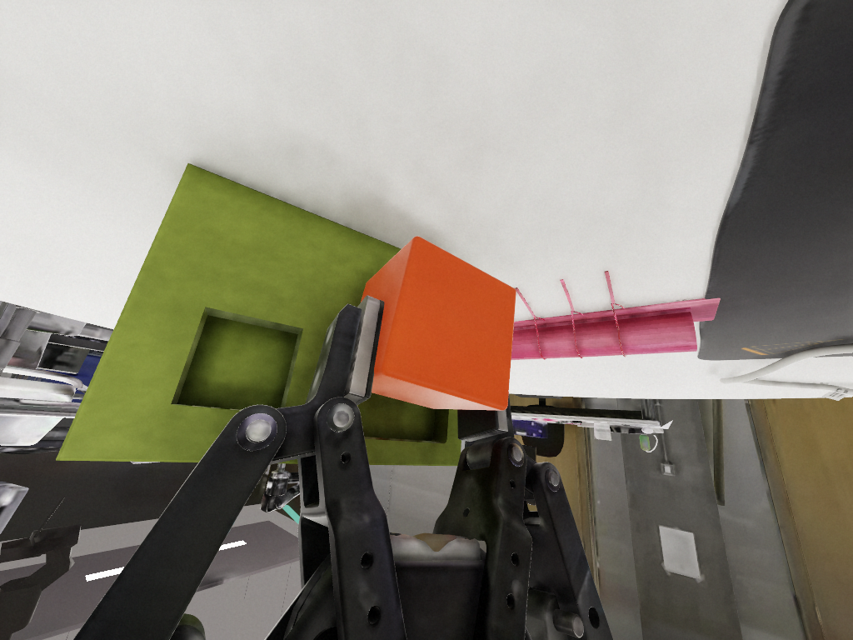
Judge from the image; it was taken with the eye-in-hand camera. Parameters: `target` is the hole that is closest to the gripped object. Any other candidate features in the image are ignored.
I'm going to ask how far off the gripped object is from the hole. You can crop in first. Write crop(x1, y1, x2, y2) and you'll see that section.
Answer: crop(250, 190, 560, 500)
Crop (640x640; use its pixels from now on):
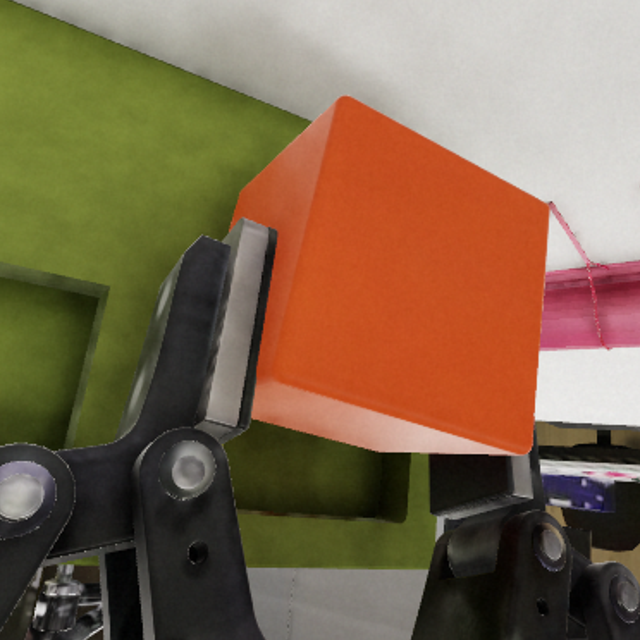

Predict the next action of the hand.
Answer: Roll the gripped object 6° anticlockwise, as seen from its tail end. Shift the gripped object 21 mm toward the bottom of the picture and 6 mm further from the camera. Then push it straight in.

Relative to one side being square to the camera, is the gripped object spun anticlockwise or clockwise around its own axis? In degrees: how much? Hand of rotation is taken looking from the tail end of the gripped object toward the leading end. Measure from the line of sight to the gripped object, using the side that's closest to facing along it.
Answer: Clockwise, 36°
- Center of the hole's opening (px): (329, 407)
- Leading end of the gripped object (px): (310, 321)
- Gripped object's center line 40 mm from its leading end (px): (408, 285)
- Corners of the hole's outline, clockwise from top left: (249, 285), (419, 327), (406, 524), (212, 512)
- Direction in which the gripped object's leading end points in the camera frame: [-0.52, 0.24, 0.82]
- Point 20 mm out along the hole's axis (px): (373, 404)
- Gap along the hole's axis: 9 mm
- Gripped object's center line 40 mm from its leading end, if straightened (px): (410, 287)
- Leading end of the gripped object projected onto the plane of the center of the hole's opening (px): (293, 327)
